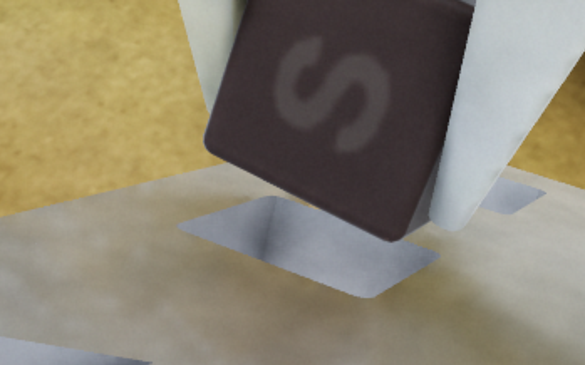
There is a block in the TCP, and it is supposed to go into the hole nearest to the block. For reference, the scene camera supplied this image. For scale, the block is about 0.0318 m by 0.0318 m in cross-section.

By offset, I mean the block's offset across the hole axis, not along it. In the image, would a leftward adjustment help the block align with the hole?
Yes
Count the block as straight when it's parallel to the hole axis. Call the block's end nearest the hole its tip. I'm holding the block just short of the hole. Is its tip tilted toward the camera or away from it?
Away from the camera.
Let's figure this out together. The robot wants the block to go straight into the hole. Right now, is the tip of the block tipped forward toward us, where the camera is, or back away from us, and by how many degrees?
Back away from us, 3 degrees.
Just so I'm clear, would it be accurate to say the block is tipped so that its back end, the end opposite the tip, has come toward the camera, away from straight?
Yes
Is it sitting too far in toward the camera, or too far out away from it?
Too far in toward the camera
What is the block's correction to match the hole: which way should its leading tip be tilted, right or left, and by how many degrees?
Right, 8 degrees
